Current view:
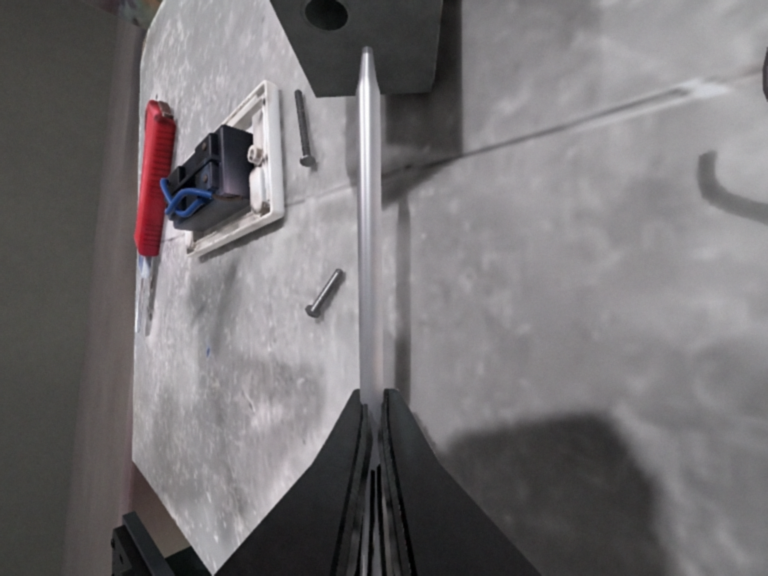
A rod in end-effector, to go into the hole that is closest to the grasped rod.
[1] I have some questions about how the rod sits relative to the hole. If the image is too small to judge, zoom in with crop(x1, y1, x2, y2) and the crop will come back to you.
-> crop(270, 0, 500, 230)
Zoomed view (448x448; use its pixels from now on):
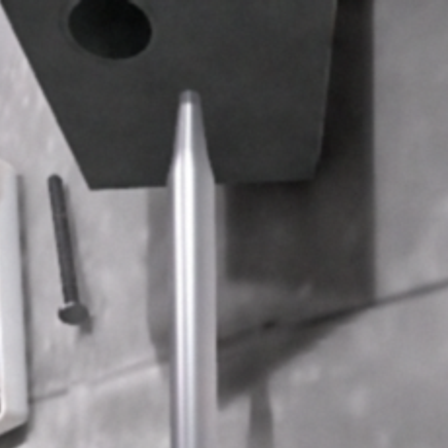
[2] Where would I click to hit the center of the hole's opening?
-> (110, 29)
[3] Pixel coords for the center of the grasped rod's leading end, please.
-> (189, 96)
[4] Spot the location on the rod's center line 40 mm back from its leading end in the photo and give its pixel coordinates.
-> (193, 431)
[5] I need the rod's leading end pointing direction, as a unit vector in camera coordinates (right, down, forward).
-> [-0.01, -1.00, -0.05]
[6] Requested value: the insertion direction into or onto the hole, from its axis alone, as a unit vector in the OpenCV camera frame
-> [-0.01, -1.00, 0.02]
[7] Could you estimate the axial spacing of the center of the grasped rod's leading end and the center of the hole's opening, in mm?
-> 7.5 mm
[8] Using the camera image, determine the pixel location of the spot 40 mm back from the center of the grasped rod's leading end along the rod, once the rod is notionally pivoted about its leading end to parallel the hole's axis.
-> (191, 427)
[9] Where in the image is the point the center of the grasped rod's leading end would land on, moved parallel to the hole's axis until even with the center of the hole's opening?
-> (189, 35)
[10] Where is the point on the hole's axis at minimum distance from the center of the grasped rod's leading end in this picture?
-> (110, 91)
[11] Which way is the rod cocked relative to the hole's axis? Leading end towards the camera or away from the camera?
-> Towards
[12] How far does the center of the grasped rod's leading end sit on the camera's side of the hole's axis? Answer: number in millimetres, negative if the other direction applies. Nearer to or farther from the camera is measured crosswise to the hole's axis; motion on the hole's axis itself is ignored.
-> -0.1
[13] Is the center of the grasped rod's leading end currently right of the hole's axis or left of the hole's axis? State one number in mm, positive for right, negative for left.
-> +9.4
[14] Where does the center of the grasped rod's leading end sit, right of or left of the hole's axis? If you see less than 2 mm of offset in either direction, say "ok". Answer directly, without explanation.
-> Right
